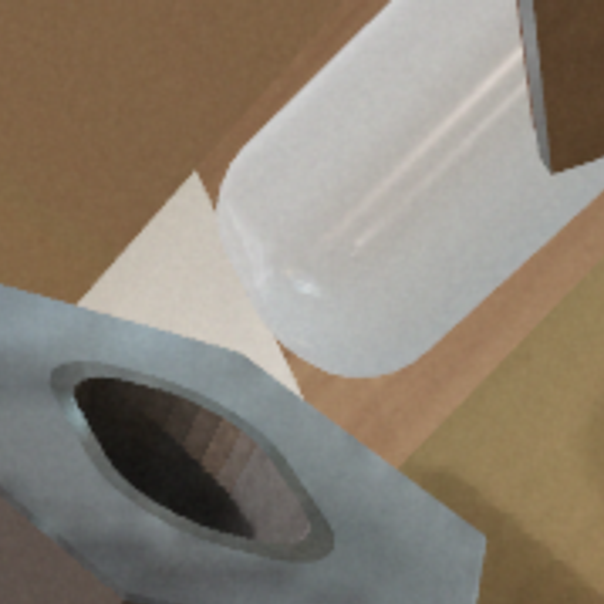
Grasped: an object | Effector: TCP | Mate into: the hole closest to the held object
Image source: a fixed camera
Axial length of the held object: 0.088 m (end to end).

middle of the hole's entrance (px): (190,457)
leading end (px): (267,311)
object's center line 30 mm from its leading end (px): (458,130)
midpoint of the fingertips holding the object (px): (544,35)
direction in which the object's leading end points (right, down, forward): [-0.66, 0.64, 0.39]
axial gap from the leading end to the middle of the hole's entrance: 21 mm
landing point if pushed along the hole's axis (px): (191,458)
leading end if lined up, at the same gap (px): (266,310)

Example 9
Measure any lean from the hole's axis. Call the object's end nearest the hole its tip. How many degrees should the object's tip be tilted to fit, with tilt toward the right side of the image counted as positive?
19°

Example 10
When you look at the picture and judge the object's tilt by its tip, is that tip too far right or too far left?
The tip is too far left.
